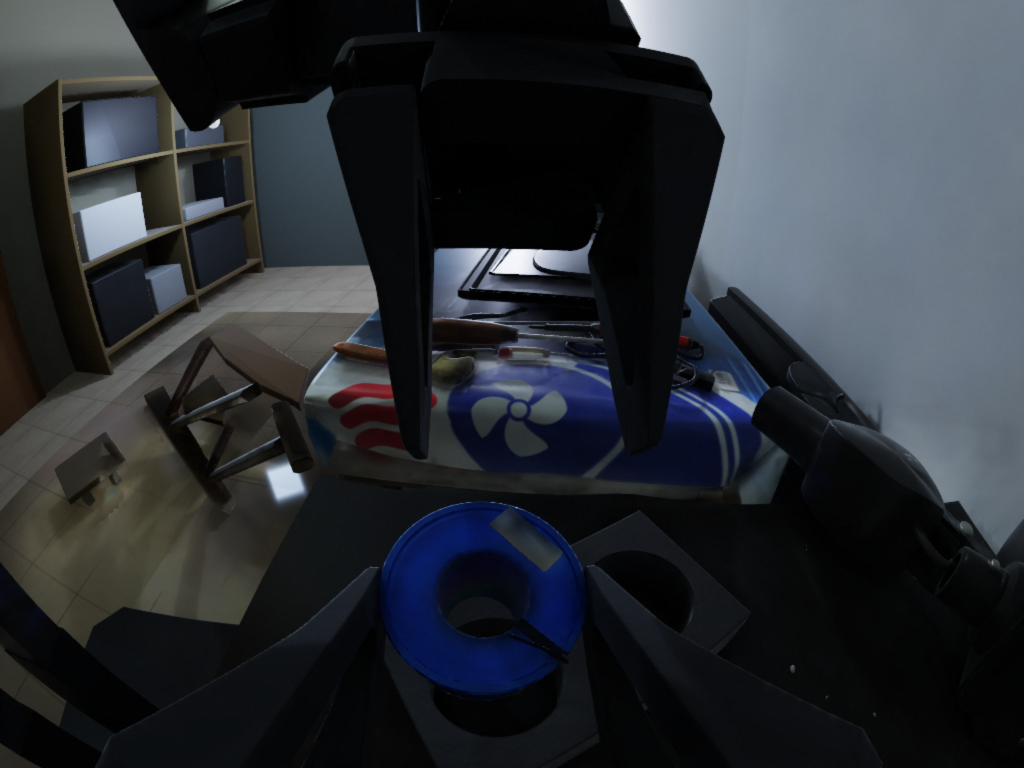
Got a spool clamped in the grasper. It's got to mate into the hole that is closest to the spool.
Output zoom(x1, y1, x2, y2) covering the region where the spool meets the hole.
zoom(360, 440, 680, 760)
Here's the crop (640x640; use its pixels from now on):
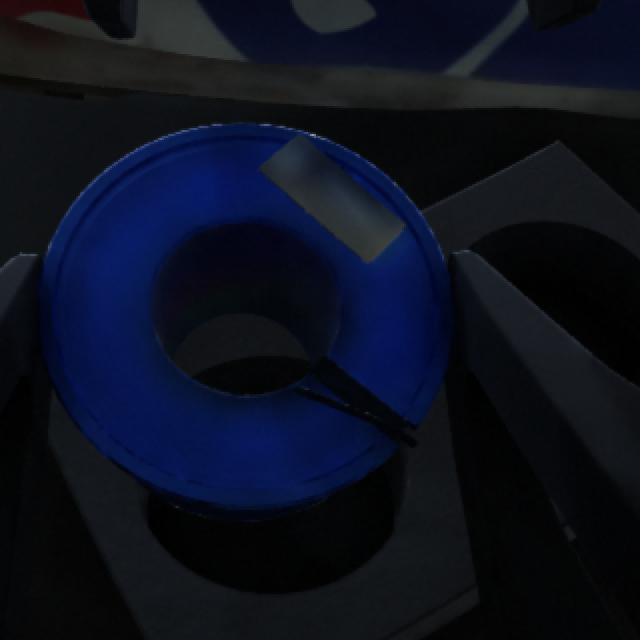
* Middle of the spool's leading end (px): (241, 378)
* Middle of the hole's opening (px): (271, 468)
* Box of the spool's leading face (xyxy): [91, 244, 390, 522]
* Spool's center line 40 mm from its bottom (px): (246, 306)
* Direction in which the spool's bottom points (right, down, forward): [-0.07, 0.69, 0.72]
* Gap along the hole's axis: 37.3 mm
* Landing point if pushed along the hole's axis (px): (245, 465)

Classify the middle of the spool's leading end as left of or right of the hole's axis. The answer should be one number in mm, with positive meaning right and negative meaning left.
-5.0

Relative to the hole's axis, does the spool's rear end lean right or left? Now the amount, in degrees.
Right, 2 degrees

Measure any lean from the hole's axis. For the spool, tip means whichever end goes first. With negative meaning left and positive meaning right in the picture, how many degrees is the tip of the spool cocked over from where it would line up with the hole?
-2°

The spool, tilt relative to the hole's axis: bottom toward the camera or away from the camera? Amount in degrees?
Away, 15 degrees

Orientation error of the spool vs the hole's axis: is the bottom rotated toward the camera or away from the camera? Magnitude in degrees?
Away, 15 degrees

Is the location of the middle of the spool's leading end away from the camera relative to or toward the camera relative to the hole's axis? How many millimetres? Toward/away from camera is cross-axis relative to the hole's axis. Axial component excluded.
Away, 0.8 mm

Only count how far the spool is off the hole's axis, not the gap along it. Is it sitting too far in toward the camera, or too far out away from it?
Too far out away from it
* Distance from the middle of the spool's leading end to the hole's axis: 5.0 mm
